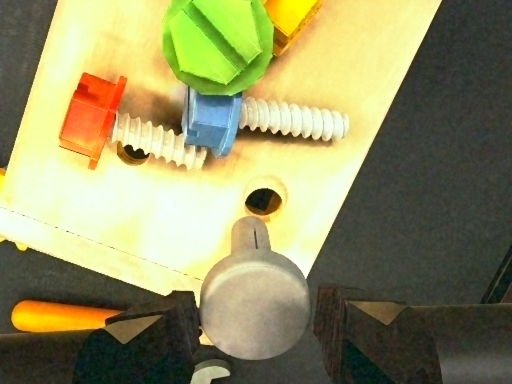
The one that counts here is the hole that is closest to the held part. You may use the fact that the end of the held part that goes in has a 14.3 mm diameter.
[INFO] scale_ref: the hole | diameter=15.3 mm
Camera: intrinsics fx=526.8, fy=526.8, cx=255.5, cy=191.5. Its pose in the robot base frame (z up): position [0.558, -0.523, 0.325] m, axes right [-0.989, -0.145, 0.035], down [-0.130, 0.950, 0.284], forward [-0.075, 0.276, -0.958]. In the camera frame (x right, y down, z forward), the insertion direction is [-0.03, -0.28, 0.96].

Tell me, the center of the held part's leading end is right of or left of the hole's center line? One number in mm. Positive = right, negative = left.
-6.6

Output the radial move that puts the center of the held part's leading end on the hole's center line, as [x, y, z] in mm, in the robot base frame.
[-4.9, -7.7, 0.0]

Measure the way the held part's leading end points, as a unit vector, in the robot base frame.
[0.02, -0.08, -1.00]

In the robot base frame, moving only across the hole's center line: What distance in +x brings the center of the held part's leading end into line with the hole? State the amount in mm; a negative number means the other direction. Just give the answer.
-4.9

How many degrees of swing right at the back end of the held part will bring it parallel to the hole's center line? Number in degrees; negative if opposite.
-0.2

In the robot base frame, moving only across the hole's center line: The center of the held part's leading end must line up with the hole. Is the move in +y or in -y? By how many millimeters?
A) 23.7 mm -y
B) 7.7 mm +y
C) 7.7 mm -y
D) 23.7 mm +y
C

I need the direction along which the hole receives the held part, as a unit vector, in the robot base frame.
[0.00, 0.00, -1.00]

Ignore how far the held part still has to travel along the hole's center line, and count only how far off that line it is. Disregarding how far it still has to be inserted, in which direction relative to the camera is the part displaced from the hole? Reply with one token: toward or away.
away

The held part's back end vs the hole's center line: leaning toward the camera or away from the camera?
away

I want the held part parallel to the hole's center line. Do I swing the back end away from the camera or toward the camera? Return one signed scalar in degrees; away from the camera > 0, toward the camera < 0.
-4.6

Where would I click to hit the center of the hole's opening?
x=263, y=206

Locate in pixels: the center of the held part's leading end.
x=249, y=232

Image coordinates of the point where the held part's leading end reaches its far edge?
x=251, y=248

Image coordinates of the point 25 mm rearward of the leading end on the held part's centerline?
x=252, y=264

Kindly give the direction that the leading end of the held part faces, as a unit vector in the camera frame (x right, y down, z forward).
[-0.05, -0.36, 0.93]

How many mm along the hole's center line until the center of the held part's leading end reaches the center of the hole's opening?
9.9 mm

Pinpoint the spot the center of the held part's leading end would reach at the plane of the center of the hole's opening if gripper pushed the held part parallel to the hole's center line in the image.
x=248, y=223

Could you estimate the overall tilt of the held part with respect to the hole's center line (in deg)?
4.6
